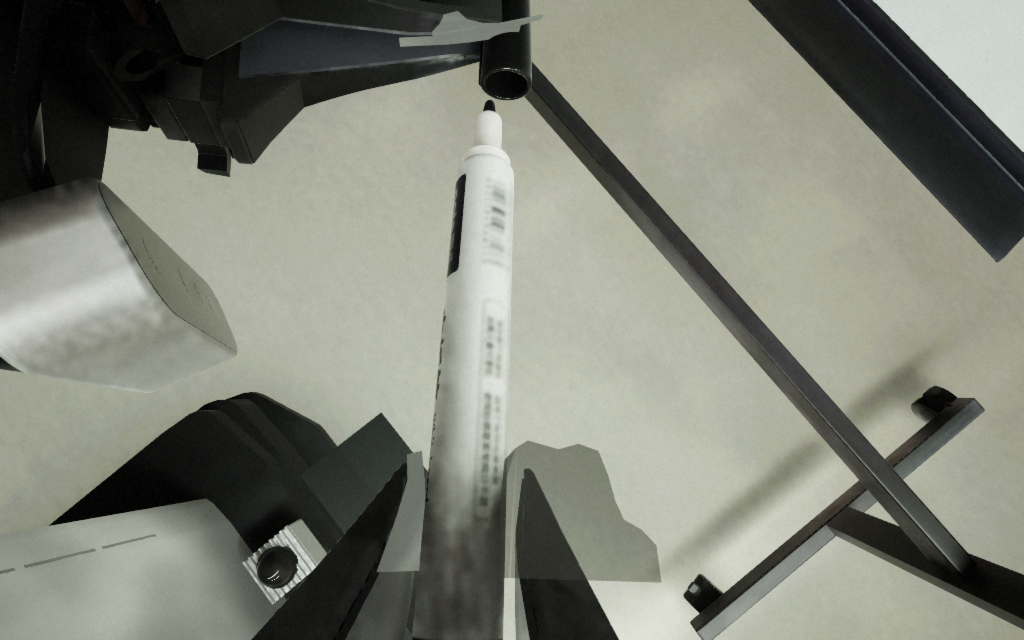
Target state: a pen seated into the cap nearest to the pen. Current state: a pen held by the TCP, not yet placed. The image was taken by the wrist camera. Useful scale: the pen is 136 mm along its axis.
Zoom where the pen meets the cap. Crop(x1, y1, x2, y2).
crop(400, 10, 590, 200)
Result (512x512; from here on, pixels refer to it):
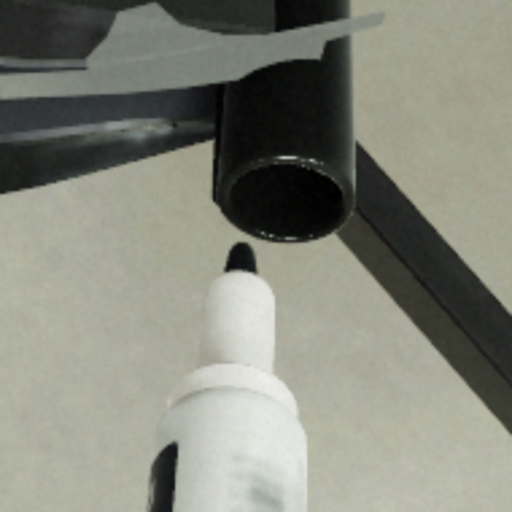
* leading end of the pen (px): [242, 245]
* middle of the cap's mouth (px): [286, 203]
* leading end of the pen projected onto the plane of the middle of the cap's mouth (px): [243, 225]
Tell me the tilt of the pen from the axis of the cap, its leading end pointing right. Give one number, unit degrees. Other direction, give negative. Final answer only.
0.8
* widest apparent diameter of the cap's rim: 114 px
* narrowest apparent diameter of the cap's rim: 71 px
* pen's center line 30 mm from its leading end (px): [229, 468]
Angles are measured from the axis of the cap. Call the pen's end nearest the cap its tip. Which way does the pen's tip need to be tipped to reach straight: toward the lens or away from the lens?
Toward the lens, by 15.4°.
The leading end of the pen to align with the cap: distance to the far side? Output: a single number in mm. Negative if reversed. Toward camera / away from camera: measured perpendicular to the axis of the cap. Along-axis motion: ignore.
-4
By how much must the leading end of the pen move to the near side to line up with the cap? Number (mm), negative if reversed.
4
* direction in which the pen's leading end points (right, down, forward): [0.02, -0.90, 0.44]
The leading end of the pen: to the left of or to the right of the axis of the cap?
left
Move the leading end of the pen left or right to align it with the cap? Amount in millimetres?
right, 4 mm
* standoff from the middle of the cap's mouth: 2 mm
